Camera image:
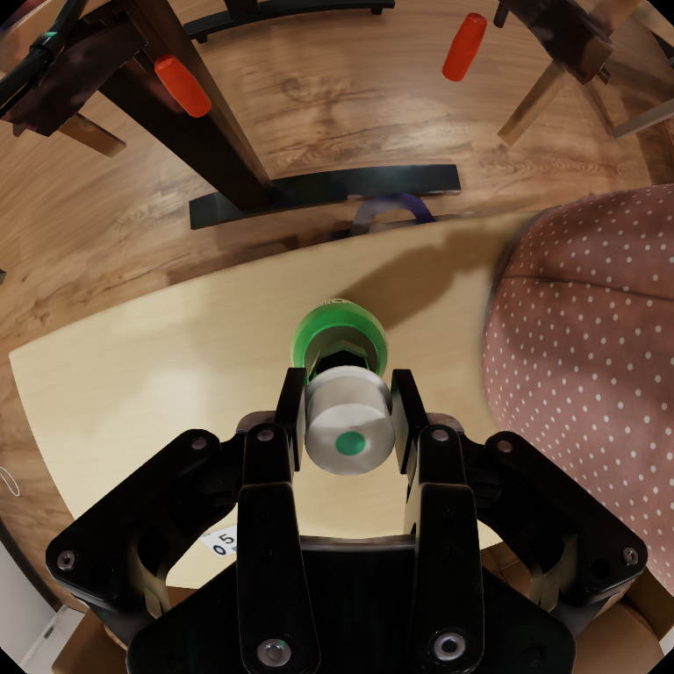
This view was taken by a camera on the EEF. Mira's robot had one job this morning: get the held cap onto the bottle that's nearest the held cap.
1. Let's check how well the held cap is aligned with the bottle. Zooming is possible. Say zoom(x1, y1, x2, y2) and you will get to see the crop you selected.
zoom(240, 320, 420, 500)
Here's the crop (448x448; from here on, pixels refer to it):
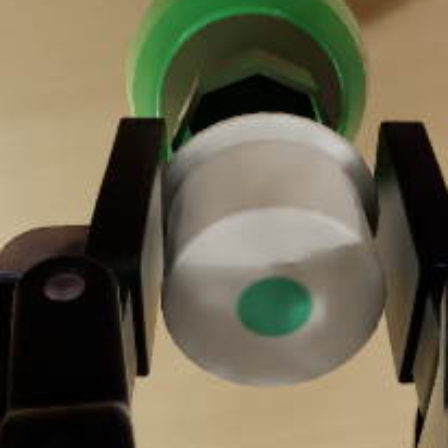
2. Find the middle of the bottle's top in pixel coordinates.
(255, 149)
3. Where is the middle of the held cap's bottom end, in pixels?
(265, 216)
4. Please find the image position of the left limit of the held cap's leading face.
(150, 229)
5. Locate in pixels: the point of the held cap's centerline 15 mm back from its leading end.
(271, 271)
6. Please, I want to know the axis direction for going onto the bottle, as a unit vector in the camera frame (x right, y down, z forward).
[-0.02, -0.14, 0.99]
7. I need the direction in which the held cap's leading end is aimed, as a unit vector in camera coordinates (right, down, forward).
[-0.04, -0.31, 0.95]
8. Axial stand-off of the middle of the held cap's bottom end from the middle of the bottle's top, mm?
15 mm
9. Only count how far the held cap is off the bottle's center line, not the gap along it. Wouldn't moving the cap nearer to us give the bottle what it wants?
Yes
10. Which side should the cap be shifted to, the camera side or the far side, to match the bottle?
The camera side, 7 mm.
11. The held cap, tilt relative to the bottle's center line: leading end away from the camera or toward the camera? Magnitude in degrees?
10° toward
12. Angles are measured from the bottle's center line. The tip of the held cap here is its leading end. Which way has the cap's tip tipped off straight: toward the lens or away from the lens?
Toward the lens, by 10°.
